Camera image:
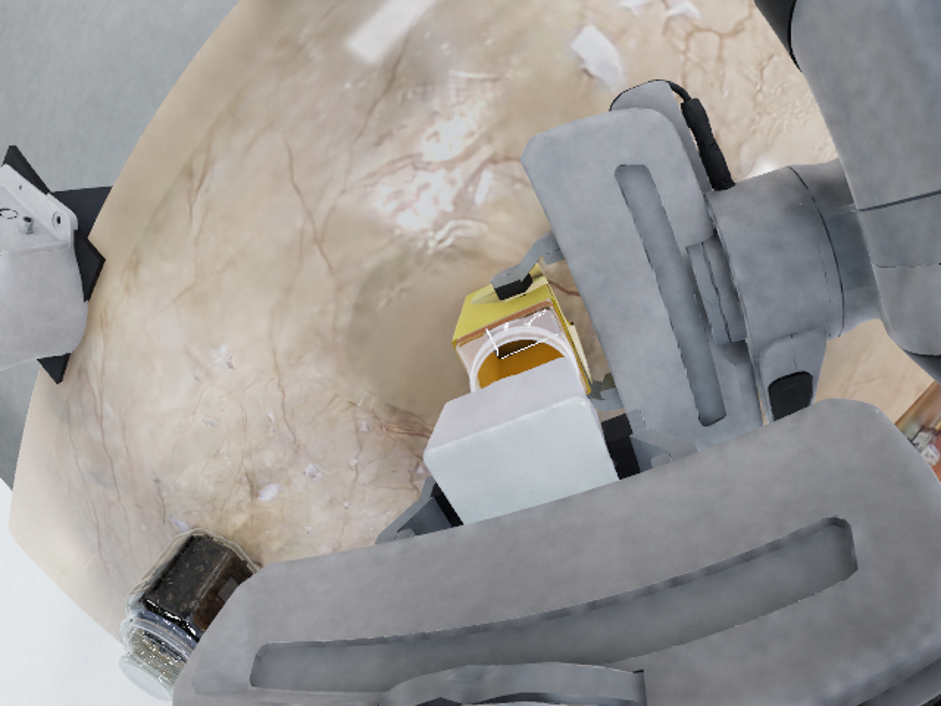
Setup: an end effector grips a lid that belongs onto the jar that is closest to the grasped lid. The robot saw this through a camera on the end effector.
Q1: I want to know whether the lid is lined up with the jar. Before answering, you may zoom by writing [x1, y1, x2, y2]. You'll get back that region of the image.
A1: [390, 310, 650, 570]
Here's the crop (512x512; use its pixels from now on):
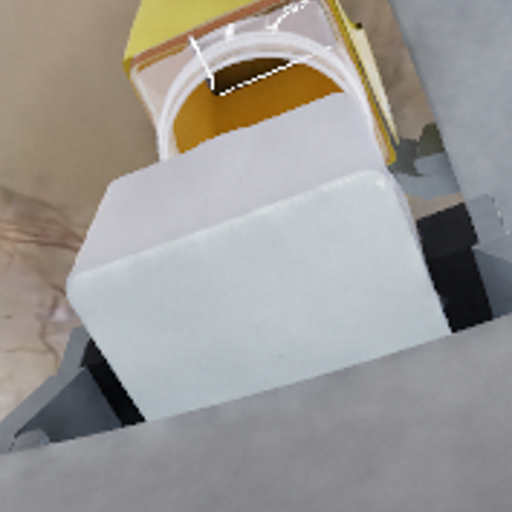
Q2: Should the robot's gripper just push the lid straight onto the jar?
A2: No. Swing the lid's rear end 4° closer to the camera, pivoting on its leading end. Move the lid 0.0046 m closer to the camera. Then guide it straight on.
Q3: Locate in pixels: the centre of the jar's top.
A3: (267, 153)
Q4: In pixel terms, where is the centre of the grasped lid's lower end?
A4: (275, 244)
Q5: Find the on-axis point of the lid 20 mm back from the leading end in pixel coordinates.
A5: (278, 304)
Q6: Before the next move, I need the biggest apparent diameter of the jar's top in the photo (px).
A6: 210
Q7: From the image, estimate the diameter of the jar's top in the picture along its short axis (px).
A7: 192
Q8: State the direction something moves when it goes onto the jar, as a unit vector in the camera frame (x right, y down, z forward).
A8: [0.06, -0.33, 0.94]
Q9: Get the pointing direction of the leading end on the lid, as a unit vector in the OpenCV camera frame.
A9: [0.08, -0.39, 0.92]
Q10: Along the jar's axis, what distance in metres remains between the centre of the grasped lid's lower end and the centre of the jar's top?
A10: 0.0343 m
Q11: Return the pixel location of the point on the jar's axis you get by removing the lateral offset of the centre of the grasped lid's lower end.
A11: (275, 223)
